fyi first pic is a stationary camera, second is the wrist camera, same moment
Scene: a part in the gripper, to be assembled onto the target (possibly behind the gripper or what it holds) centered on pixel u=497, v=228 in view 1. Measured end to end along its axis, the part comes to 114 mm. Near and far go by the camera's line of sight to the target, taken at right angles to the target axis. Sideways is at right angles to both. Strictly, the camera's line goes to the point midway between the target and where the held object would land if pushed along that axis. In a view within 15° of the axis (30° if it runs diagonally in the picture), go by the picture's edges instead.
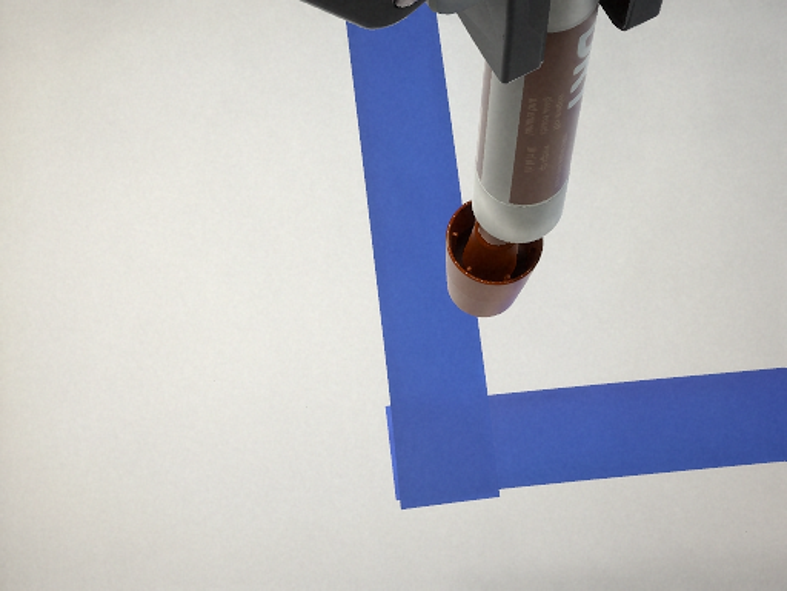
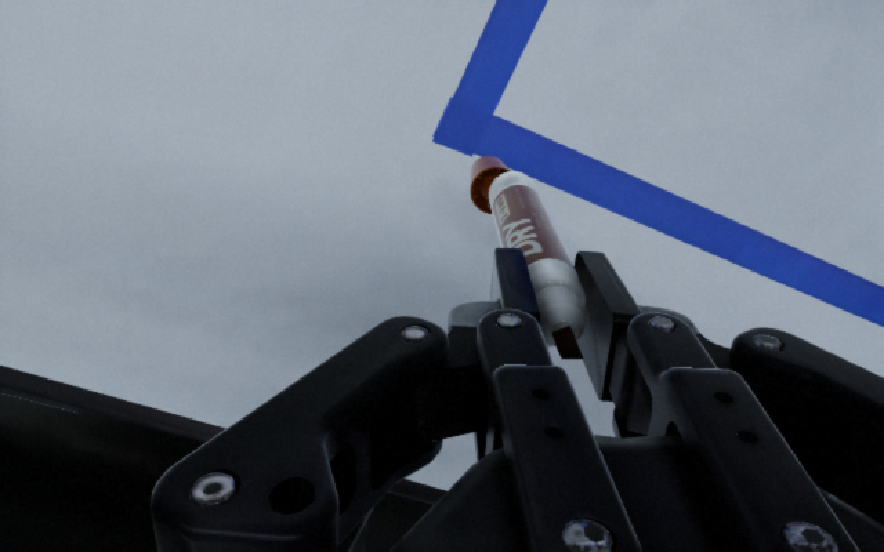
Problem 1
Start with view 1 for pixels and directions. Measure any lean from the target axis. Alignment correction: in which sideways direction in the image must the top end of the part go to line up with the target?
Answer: Right
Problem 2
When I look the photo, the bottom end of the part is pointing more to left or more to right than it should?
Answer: right
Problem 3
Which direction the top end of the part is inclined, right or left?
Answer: It is inclined to the left.
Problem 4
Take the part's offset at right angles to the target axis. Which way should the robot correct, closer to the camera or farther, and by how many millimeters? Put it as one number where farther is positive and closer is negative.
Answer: -5.0 mm
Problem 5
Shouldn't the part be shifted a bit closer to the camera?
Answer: Yes
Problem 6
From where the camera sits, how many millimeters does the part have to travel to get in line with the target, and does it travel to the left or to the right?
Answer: 2.3 mm, to the left
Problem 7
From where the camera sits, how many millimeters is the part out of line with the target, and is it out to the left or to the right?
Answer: 2.3 mm, to the right
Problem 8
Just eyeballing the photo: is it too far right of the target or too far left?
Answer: It's too far right.
